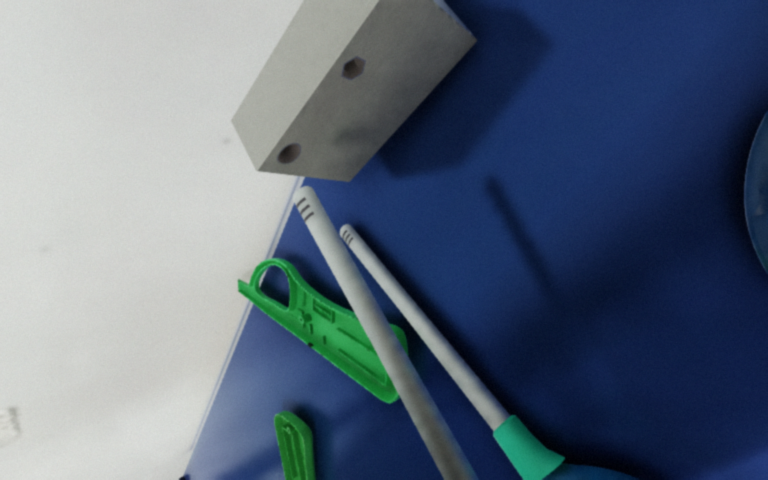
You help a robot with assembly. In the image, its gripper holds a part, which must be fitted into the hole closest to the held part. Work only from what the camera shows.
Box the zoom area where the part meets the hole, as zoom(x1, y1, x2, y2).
zoom(190, 90, 380, 280)
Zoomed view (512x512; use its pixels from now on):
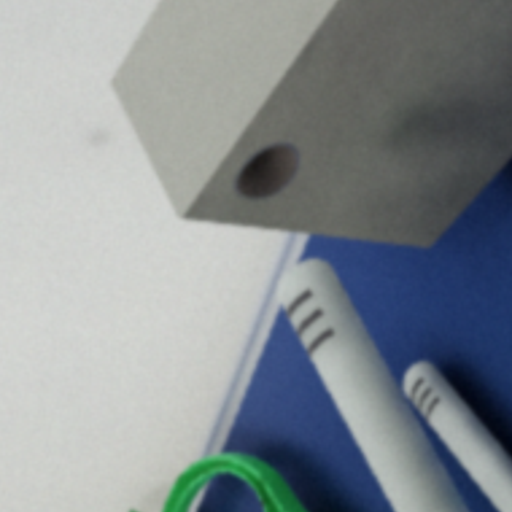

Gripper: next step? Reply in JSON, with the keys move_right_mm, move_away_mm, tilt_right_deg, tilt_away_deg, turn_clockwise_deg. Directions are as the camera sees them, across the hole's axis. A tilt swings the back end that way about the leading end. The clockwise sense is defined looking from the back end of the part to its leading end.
{"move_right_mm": 2.5, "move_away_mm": 4.9, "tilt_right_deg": -2, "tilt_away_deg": -7, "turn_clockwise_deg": 0}

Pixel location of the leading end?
(300, 272)

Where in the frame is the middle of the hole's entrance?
(268, 172)

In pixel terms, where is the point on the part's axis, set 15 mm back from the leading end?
(362, 377)

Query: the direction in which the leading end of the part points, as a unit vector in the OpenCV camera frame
[-0.52, -0.83, 0.21]

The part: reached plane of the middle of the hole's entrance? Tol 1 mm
No

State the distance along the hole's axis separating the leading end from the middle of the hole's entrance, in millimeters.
18 mm

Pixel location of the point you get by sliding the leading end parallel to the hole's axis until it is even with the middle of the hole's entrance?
(239, 160)

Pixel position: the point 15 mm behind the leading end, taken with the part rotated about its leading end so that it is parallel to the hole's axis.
(355, 375)
